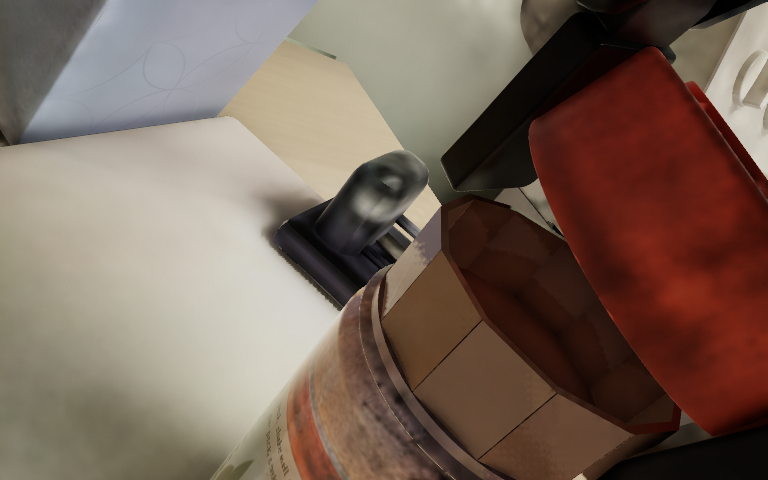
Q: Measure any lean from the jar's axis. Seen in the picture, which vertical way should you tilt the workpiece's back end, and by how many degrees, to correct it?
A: Up, 15°
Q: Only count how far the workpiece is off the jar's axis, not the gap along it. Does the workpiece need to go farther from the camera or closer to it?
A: Closer to the camera, by 5.1 mm.
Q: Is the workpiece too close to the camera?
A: No.
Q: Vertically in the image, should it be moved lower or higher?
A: Higher
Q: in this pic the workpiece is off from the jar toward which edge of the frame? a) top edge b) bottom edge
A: b
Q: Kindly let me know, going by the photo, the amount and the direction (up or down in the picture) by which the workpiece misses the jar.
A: Down, 3.6 mm
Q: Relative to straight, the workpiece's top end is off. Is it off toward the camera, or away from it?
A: away
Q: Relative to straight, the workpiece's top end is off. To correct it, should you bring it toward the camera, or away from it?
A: toward
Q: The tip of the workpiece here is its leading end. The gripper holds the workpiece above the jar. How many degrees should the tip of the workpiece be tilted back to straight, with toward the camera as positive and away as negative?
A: -4°
